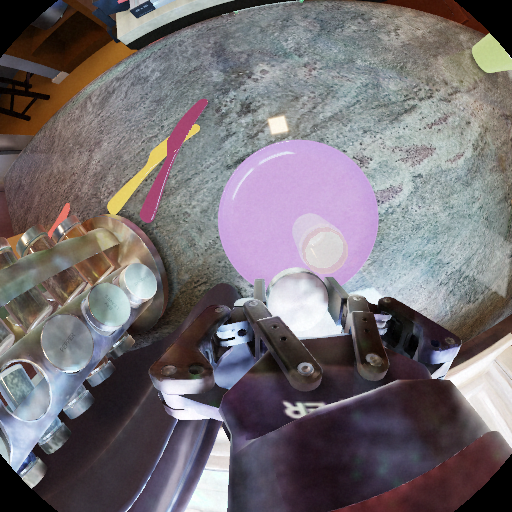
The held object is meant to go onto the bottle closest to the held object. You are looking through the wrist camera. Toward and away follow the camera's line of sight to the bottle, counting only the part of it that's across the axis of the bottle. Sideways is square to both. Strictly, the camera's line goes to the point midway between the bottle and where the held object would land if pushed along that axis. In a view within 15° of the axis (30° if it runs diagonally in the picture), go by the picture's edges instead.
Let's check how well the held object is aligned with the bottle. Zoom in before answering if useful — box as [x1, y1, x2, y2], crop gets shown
[230, 210, 390, 370]
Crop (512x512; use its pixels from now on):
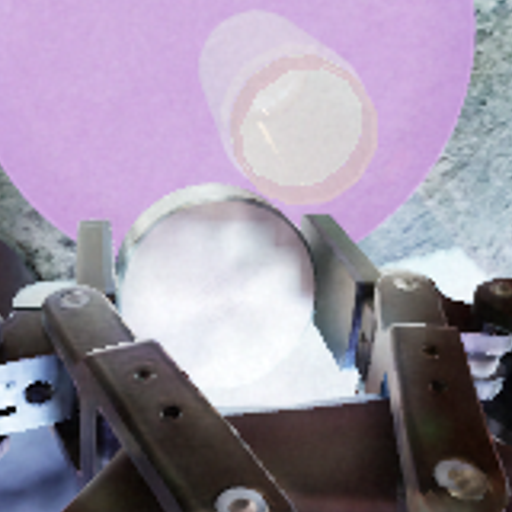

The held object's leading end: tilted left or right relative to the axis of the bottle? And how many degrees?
left, 8°

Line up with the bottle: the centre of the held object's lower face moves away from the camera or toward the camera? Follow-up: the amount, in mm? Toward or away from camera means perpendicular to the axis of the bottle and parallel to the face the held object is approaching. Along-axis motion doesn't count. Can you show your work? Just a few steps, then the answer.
Leading end at (209, 278), bottle at (308, 136)
Gap along the axis ≈ 27.0 mm
Pushed straight on, it lands at (200, 229)
Its miss has a component of 43.6 px away from the camera
Scale that way ≈ 3.54 px/mm
Offset = 43.6 / 3.54 = 12.3 mm
Answer: toward, 12.3 mm

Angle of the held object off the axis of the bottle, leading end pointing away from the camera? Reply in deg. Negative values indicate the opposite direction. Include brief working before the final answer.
Leading end at (209, 278)
10 mm back along its center line: (217, 292)
If it were straight, that would be at (213, 300)
The difference has a component of 5.5 px toward the camera
At about 3.95 px/mm, that's 5.5 / 3.95 = 1.4 mm
Its back end leans asin(1.4 / 10) = 8° that way, so its leading end points away from the camera
Answer: +8
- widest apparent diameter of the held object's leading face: 193 px
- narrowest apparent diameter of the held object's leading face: 178 px
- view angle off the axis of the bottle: 22°
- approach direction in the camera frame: [0.07, -0.31, 0.95]
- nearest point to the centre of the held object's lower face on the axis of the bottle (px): (335, 172)
